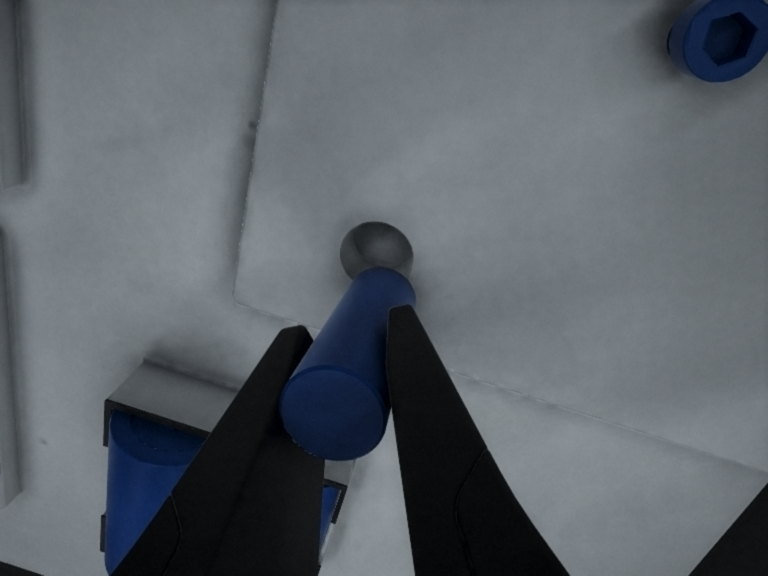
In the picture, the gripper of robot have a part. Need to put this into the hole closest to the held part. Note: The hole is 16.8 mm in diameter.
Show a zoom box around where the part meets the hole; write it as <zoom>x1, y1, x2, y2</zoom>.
<zoom>200, 110, 600, 510</zoom>
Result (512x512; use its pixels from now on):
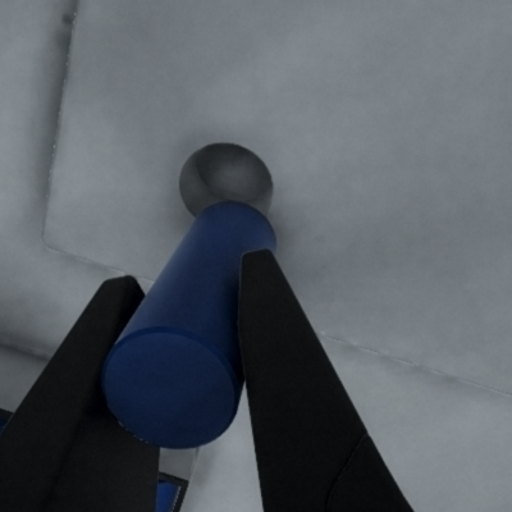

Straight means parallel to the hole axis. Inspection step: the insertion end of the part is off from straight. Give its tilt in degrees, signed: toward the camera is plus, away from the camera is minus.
-6.9°

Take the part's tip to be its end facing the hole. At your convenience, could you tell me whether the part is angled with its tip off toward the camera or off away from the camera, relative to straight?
Away

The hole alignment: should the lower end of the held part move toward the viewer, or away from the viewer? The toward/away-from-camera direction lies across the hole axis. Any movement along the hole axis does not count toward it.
Toward

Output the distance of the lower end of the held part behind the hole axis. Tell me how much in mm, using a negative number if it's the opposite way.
8.3

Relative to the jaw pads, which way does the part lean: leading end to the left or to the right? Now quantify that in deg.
1.5° right

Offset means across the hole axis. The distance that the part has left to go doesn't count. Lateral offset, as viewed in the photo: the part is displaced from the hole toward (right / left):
Right

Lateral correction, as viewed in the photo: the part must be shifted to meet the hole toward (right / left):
Left
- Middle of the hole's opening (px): (225, 188)
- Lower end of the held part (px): (232, 242)
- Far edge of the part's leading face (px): (217, 280)
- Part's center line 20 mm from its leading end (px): (214, 287)
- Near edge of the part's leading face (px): (248, 203)
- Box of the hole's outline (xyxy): [179, 143, 272, 230]
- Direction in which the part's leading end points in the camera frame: [0.14, -0.32, 0.94]
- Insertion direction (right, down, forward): [0.15, -0.43, 0.89]
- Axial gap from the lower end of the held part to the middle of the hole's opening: 2.8 mm
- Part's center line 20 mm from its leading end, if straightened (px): (212, 301)
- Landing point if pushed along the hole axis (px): (235, 236)
